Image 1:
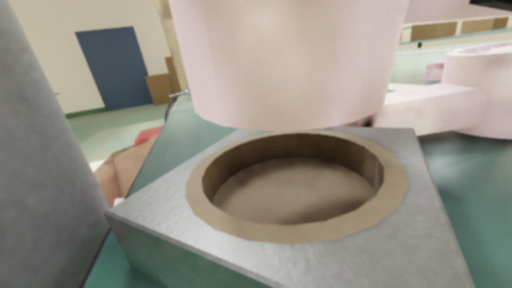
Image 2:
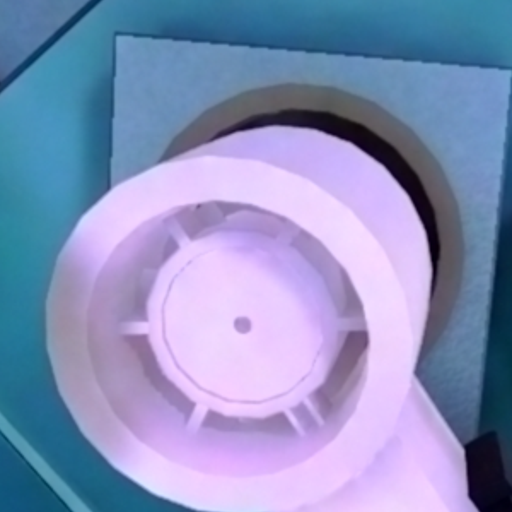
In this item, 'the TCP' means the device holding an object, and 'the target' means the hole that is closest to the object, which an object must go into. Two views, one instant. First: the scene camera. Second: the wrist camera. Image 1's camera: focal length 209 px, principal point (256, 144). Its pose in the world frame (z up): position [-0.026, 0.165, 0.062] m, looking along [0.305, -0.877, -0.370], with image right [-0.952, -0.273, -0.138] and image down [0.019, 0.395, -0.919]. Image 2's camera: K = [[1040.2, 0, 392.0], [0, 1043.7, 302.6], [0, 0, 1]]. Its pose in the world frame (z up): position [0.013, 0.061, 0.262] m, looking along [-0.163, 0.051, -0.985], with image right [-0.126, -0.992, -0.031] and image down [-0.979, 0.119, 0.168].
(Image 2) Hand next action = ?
Tilt the object's rear end 4 degrees right and 6 degrees up in the image, pivoting on its leading end. Then guide it straight in.
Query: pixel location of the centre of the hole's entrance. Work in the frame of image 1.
(286, 162)
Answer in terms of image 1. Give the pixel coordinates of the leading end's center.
(283, 94)
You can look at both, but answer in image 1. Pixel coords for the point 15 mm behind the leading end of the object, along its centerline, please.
(282, 45)
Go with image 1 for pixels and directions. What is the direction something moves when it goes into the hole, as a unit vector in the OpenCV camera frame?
[0.14, 0.92, 0.37]
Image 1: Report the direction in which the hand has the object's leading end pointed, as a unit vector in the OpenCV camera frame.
[0.07, 0.88, 0.47]
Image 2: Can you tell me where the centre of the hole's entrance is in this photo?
(298, 252)
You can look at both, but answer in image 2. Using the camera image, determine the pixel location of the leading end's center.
(286, 273)
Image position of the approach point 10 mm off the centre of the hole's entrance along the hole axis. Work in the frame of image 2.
(293, 258)
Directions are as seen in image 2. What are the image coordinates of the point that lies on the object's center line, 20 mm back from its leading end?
(264, 298)
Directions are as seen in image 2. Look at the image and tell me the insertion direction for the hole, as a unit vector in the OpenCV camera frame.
[0.03, -0.17, 0.99]
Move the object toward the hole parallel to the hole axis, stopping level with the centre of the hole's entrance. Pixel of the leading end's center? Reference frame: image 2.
(301, 257)
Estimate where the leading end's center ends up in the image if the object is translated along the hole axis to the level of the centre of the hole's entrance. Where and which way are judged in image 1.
(289, 162)
